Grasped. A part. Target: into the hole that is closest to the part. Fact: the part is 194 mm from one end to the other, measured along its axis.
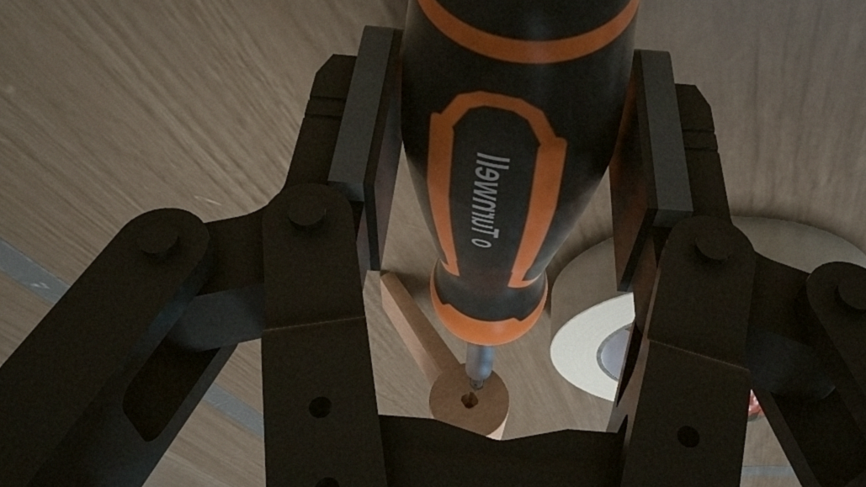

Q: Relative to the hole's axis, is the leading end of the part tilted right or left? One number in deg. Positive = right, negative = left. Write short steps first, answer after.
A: Leading end at [476, 389]
50 mm back along its center line: [483, 329]
If it were straight, that would be at [486, 326]
The difference has a component of 2.0 px left
At about 3.54 px/mm, that's 2.0 / 3.54 = 0.6 mm
Its tail end leans asin(0.6 / 50) = 1° that way, so its leading end points right
Final answer: 1

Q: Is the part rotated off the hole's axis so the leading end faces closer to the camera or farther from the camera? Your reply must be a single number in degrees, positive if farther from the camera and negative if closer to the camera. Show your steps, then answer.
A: Leading end at [476, 389]
50 mm back along its center line: [483, 329]
If it were straight, that would be at [486, 326]
The difference has a component of 3.0 px closer to the camera
At about 3.23 px/mm, that's 3.0 / 3.23 = 0.9 mm
Its tail end leans asin(0.9 / 50) = 1° that way, so its leading end points farther from the camera
Final answer: 1

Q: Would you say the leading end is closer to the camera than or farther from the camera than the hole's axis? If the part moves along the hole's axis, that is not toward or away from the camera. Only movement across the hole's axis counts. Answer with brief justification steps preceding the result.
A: Leading end at [476, 389], hole at [469, 400]
Gap along the axis ≈ 6.8 mm
Pushed straight in, it lands at [474, 396]
Its miss has a component of 4.7 px farther from the camera
Scale that way ≈ 2.8 px/mm
Offset = 4.7 / 2.8 = 1.7 mm
Final answer: Farther

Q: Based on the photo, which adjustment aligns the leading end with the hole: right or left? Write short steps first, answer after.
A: Leading end at [476, 389], hole at [469, 400]
Gap along the axis ≈ 6.8 mm
Pushed straight in, it lands at [474, 396]
Its miss has a component of 4.6 px right
Scale that way ≈ 2.92 px/mm
Offset = 4.6 / 2.92 = 1.6 mm
Final answer: Left
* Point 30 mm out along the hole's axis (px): [474, 367]
